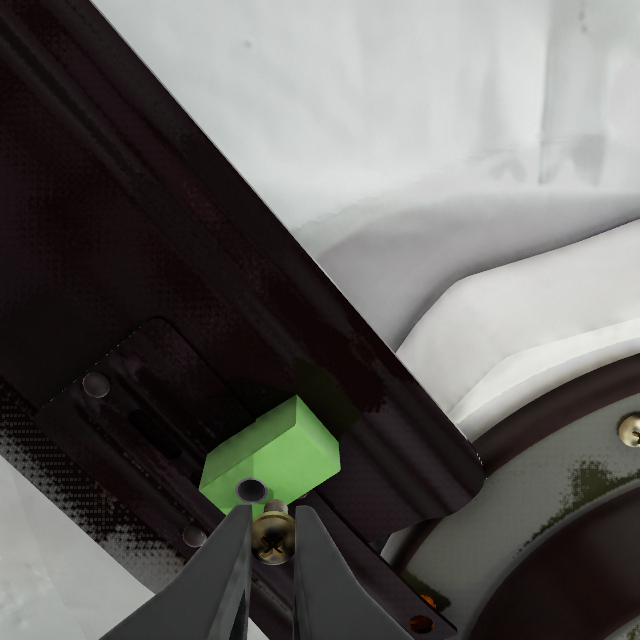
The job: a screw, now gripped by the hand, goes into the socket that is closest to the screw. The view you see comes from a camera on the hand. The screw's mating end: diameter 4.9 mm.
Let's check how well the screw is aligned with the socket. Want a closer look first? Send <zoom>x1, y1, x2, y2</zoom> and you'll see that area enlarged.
<zoom>210, 450, 350, 590</zoom>
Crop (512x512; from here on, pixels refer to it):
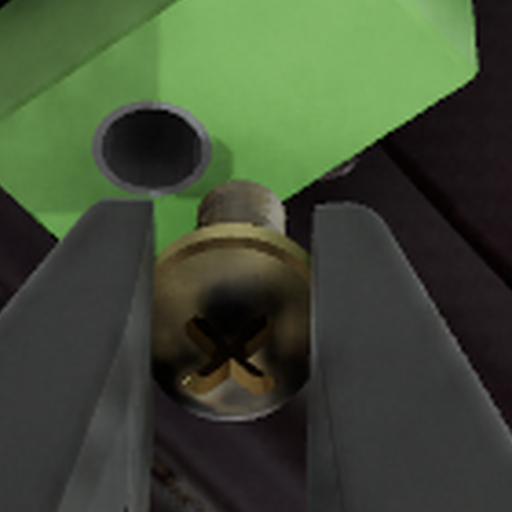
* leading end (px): (241, 215)
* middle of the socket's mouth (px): (151, 149)
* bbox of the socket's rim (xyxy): [101, 107, 202, 189]
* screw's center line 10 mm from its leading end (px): (232, 321)
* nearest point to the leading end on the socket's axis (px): (147, 183)
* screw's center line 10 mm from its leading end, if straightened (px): (232, 348)
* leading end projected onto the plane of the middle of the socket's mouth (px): (243, 180)
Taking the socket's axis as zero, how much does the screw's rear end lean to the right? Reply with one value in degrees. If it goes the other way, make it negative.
-1
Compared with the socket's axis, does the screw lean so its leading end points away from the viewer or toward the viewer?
away
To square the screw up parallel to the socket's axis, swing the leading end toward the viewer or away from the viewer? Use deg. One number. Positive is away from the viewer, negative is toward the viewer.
-10
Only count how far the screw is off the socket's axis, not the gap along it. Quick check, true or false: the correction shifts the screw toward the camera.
True
